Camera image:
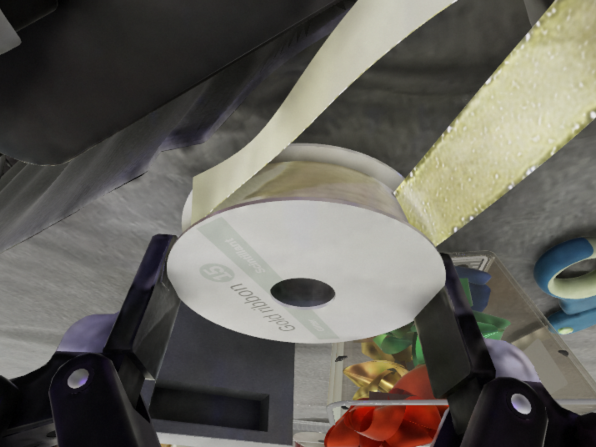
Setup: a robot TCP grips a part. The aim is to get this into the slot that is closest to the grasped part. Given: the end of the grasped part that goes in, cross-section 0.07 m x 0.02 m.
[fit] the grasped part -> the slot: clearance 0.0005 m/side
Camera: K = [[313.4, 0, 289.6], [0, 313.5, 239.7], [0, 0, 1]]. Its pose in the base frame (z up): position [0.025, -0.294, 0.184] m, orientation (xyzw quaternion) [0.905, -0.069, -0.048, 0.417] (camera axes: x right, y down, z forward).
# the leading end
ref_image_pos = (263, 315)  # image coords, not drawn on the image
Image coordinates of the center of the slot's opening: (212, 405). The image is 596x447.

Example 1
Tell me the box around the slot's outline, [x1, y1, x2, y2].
[144, 378, 270, 431]
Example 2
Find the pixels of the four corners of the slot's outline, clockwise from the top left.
(156, 378), (270, 394), (267, 431), (144, 418)
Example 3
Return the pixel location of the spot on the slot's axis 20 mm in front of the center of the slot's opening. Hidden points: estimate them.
(219, 397)
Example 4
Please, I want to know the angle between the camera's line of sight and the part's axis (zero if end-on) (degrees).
29
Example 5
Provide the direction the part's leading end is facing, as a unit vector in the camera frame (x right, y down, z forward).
[-0.38, 0.57, 0.73]
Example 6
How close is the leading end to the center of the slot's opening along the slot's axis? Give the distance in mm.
Can't tell exactly when looking along the axis: probably 78 to 100 mm. A side view would settle it.
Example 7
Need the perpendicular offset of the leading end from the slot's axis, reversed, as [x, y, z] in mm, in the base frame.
[-1.4, 0.8, 17.1]
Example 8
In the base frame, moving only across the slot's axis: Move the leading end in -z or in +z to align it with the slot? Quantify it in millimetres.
17.1 mm +z
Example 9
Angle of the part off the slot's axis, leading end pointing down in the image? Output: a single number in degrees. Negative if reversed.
-2
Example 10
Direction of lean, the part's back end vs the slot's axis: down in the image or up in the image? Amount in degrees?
2 degrees down
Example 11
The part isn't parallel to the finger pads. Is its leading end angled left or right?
Left
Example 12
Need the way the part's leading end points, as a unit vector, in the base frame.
[-0.53, -0.85, -0.03]
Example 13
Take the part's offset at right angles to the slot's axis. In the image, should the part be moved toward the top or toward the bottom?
Bottom
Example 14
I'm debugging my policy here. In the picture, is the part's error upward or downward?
Upward
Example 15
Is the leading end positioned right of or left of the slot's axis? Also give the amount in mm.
2.1 mm right
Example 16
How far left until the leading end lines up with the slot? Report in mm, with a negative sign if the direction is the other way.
2.1
